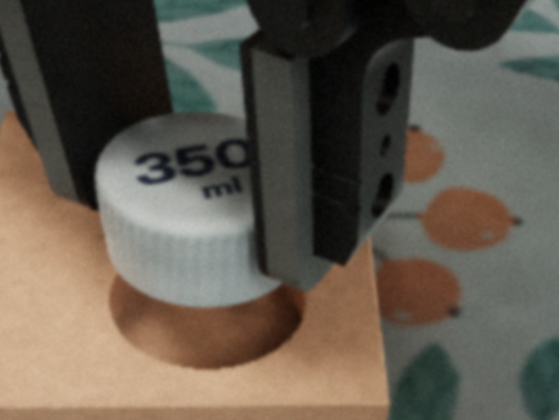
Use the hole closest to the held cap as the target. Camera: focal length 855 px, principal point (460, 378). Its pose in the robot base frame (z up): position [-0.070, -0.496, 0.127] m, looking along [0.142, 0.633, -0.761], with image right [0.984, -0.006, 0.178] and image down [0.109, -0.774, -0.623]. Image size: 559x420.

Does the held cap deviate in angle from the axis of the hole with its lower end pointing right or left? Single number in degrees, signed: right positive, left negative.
+1

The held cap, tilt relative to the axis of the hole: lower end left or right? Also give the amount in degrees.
right, 1°

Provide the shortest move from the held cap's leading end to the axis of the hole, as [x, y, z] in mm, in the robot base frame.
[-0.3, 0.5, 0.0]

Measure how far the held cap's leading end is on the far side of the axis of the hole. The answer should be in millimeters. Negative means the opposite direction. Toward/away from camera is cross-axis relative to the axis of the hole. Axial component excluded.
-1

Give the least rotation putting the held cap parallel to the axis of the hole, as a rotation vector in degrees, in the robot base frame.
[1, 1, 0]

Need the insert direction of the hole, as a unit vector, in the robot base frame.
[0.00, 0.00, -1.00]

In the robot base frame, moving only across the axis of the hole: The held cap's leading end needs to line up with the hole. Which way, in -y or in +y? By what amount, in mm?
0 mm
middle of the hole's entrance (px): (210, 295)
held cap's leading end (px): (208, 241)
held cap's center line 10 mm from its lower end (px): (204, 190)
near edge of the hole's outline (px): (214, 369)
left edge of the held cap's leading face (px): (107, 243)
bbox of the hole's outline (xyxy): [108, 231, 306, 369]
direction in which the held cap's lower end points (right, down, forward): [-0.16, 0.64, 0.75]

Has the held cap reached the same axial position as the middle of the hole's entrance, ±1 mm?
no
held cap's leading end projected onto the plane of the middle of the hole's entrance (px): (211, 298)
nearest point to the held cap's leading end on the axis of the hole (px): (206, 239)
